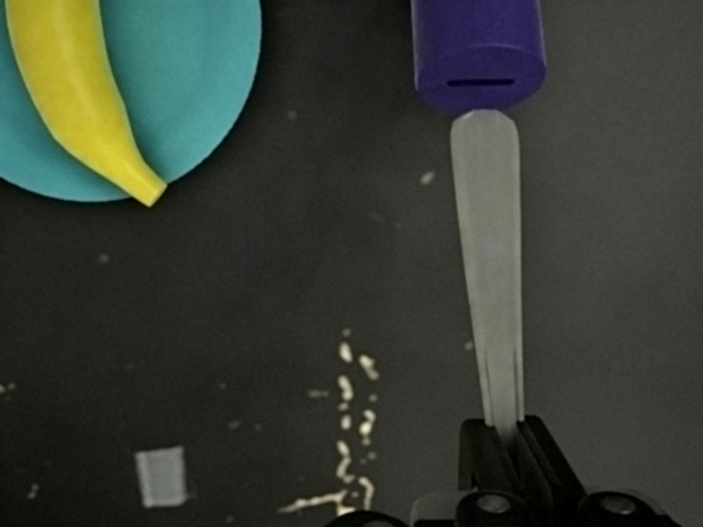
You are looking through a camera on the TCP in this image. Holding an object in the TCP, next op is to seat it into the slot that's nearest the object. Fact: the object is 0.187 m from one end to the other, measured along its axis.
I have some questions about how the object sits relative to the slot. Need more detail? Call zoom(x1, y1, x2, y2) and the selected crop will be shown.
zoom(270, 0, 660, 390)
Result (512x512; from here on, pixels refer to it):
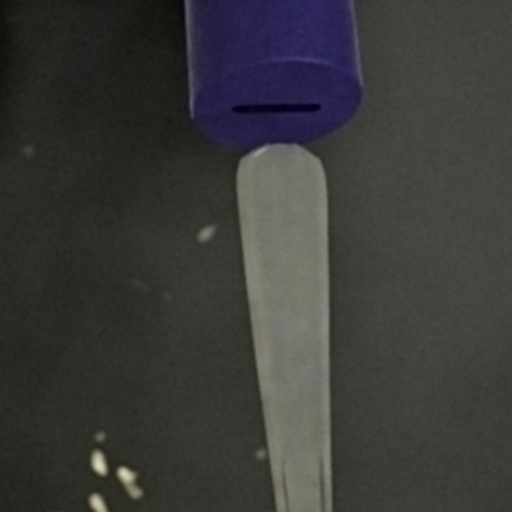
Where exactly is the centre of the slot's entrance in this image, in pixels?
[276, 108]
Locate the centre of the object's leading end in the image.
[279, 145]
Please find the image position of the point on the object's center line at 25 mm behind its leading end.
[287, 273]
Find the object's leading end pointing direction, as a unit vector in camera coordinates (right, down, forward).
[0.00, -0.95, 0.31]
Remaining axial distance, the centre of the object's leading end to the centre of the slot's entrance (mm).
8.0 mm
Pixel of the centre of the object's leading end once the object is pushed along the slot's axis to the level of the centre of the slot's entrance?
[275, 106]
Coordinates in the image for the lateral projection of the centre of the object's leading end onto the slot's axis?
[279, 147]
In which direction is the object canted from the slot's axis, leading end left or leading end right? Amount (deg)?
1 degree right
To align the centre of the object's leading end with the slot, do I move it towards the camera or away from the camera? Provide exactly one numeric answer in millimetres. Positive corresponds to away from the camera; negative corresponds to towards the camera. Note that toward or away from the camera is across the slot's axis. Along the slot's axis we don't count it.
0.6
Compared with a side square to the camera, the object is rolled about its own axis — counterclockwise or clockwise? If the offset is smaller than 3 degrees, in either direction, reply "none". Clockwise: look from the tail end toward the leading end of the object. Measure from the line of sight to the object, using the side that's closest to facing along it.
Clockwise
